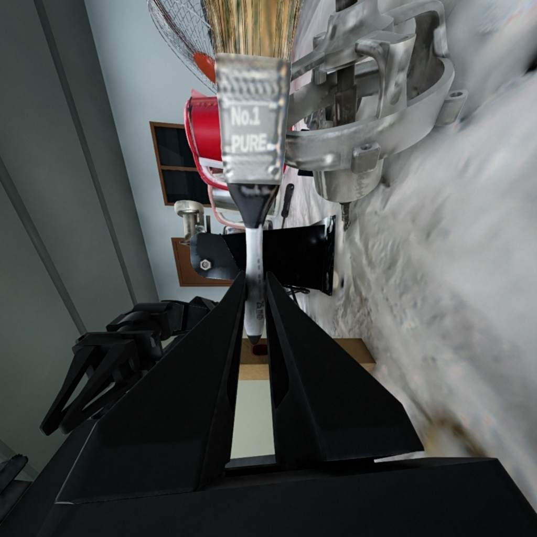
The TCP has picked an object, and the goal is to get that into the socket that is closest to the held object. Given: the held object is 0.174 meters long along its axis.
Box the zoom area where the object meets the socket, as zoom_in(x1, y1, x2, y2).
zoom_in(210, 270, 310, 370)
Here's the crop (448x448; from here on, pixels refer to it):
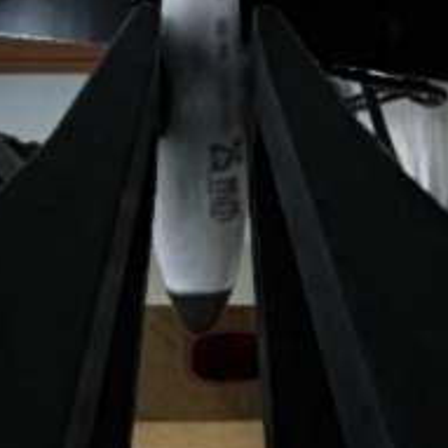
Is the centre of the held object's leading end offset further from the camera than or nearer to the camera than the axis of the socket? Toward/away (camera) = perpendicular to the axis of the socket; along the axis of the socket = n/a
Further
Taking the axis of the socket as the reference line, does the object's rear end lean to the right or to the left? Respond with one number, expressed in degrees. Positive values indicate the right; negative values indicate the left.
-2
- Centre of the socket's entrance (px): (231, 356)
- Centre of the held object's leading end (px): (200, 326)
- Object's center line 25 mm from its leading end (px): (197, 224)
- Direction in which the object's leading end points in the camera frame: [-0.02, 0.86, 0.51]
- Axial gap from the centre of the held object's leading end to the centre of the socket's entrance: 3.6 mm
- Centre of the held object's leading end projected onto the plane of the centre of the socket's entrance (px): (200, 339)
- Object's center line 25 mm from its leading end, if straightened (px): (203, 225)
